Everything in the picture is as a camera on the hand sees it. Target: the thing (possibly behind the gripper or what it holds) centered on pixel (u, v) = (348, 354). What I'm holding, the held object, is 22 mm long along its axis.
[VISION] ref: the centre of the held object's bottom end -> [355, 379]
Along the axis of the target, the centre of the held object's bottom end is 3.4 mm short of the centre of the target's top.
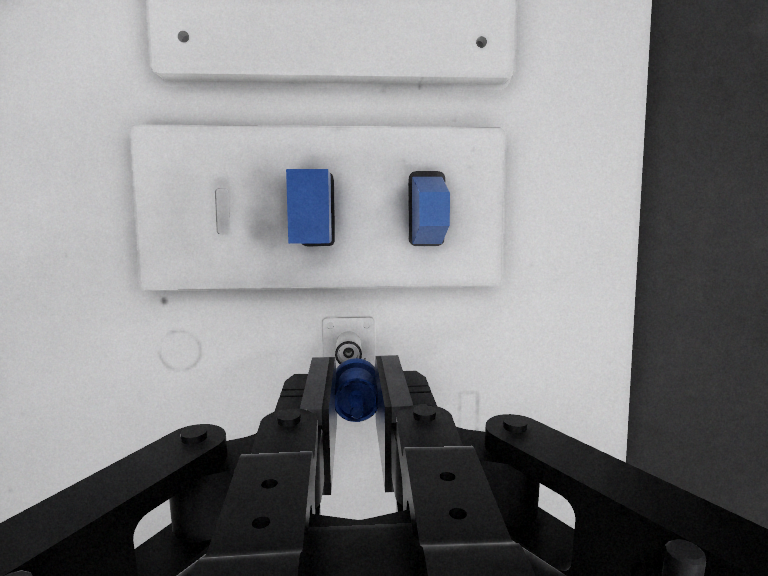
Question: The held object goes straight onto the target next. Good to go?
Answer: Not yet. Tilt the held object's tail end 6 degrees nearer to the camera, pivoting on its leading end. Shift the held object 2.2 mm to the left and 7.1 mm nearer to the camera. Then guide it straight on.

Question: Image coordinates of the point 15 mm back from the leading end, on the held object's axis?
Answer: [356, 400]

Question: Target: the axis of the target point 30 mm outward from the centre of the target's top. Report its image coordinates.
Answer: [348, 384]

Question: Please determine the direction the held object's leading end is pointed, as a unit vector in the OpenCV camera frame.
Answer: [-0.06, -0.22, 0.97]

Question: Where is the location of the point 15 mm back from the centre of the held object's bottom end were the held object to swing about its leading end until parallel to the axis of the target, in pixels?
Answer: [356, 395]

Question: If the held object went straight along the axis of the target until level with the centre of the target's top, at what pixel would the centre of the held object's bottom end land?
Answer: [355, 376]
